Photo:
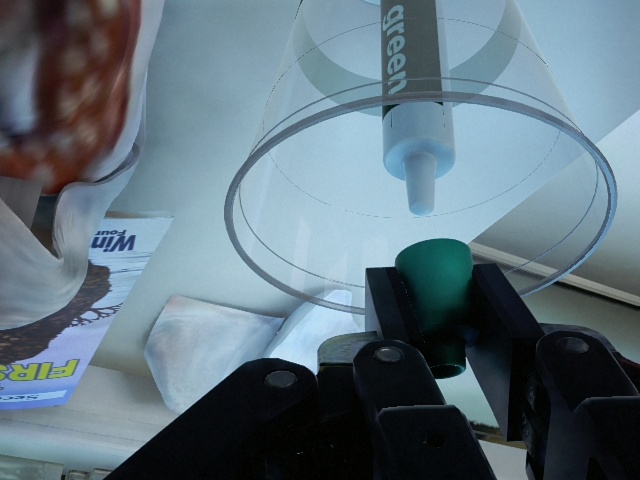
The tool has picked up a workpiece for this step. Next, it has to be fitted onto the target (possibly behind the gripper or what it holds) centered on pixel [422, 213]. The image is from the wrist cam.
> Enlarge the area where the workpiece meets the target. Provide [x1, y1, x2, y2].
[340, 170, 560, 390]
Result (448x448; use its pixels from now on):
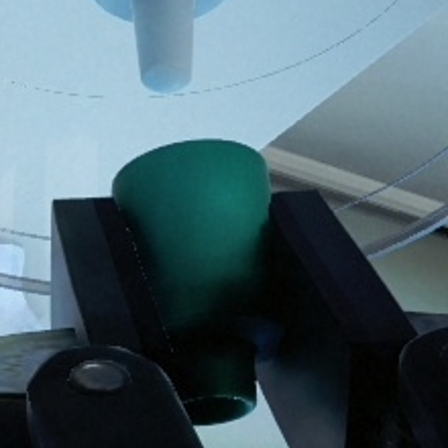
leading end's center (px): (187, 173)
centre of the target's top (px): (167, 88)
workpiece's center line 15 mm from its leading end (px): (198, 298)
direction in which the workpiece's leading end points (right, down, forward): [-0.01, -0.88, 0.48]
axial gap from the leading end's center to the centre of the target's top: 11.7 mm
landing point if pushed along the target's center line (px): (181, 87)

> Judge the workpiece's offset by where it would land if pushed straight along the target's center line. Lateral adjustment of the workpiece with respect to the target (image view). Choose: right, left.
Left

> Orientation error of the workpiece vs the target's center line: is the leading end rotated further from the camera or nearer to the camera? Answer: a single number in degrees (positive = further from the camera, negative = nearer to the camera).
-4

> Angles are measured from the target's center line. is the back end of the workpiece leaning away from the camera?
yes
